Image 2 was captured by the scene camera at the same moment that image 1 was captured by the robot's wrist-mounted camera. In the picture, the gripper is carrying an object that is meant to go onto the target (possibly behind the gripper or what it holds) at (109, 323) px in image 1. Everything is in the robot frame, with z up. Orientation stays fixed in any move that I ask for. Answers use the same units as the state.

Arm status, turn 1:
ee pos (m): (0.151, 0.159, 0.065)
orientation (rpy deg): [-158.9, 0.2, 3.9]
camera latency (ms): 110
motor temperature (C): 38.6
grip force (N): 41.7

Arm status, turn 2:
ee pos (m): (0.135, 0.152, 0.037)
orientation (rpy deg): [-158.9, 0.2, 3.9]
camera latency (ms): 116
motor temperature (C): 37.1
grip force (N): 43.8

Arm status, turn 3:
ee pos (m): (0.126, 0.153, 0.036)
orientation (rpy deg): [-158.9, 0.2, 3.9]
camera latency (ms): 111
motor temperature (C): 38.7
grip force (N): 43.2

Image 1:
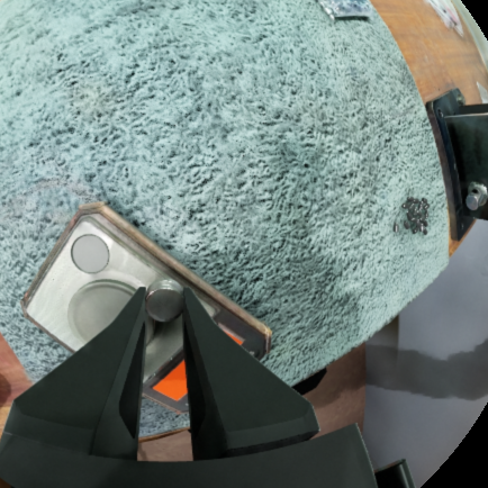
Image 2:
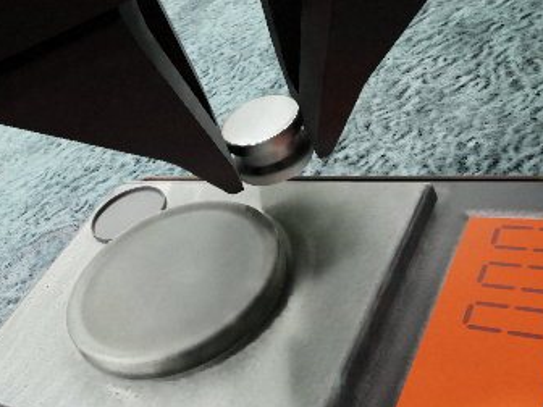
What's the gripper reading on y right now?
0.153

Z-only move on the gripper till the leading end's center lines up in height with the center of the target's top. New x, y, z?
(0.126, 0.153, 0.032)
